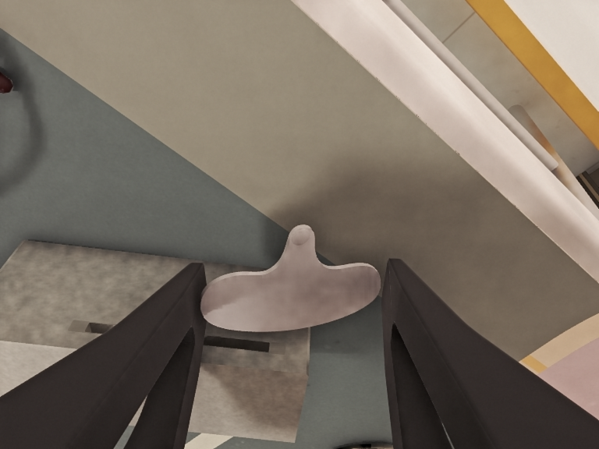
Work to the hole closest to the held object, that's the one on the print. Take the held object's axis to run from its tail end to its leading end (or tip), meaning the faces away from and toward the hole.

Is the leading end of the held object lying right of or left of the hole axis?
Right
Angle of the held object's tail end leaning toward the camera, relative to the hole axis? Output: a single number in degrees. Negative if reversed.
-12
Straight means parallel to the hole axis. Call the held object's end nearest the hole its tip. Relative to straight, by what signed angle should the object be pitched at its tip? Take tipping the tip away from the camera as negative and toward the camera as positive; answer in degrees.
-12°
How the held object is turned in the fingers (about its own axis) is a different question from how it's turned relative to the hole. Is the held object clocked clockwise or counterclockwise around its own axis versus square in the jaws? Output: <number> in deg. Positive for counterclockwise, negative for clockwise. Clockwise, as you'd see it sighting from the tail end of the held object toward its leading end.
20
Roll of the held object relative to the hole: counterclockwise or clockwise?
Counterclockwise
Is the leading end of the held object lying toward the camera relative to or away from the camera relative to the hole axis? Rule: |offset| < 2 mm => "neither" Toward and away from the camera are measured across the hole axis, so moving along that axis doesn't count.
Toward
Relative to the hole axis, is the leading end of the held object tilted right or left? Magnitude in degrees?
1° left
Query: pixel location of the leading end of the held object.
(289, 328)
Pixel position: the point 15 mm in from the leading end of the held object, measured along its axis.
(296, 275)
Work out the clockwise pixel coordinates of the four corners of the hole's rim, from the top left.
(89, 322), (269, 342), (268, 352), (84, 331)
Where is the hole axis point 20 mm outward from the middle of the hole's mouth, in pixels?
(175, 279)
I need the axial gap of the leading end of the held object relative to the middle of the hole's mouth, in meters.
0.0087
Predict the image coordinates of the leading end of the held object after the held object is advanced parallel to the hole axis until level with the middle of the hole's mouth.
(286, 351)
